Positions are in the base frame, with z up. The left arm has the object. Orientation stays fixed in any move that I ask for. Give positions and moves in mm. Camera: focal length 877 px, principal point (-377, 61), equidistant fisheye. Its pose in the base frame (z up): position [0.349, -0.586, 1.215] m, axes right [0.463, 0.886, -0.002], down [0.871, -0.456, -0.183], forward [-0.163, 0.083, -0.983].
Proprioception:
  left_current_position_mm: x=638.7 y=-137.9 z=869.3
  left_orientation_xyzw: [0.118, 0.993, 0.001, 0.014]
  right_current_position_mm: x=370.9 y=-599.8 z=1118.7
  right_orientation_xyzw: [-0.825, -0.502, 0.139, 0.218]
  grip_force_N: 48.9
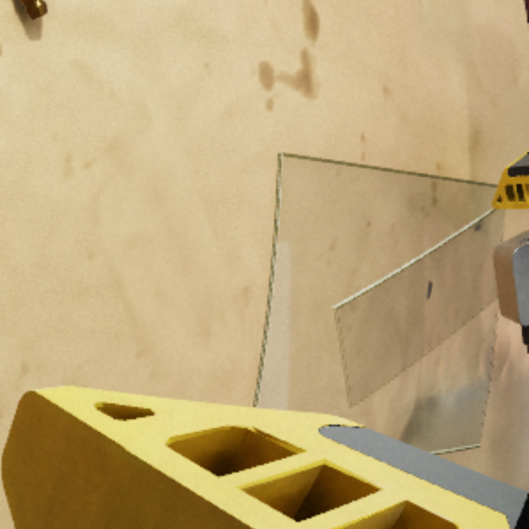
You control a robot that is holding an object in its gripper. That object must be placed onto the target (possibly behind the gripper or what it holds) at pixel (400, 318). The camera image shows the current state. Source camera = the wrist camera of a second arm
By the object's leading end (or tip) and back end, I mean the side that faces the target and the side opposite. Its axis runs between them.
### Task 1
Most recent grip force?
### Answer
48.9 N

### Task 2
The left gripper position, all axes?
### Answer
x=638.7 y=-137.9 z=869.3

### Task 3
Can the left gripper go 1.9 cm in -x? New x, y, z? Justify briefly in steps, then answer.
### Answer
Now at x=638.7 y=-137.9 z=869.3
Move by x=-19.0 y=0.0 z=0.0
x: 638.7 - 19.0 = 619.7
y: -137.9 + 0.0 = -137.9
z: 869.3 + 0.0 = 869.3
Answer: x=619.7 y=-137.9 z=869.3
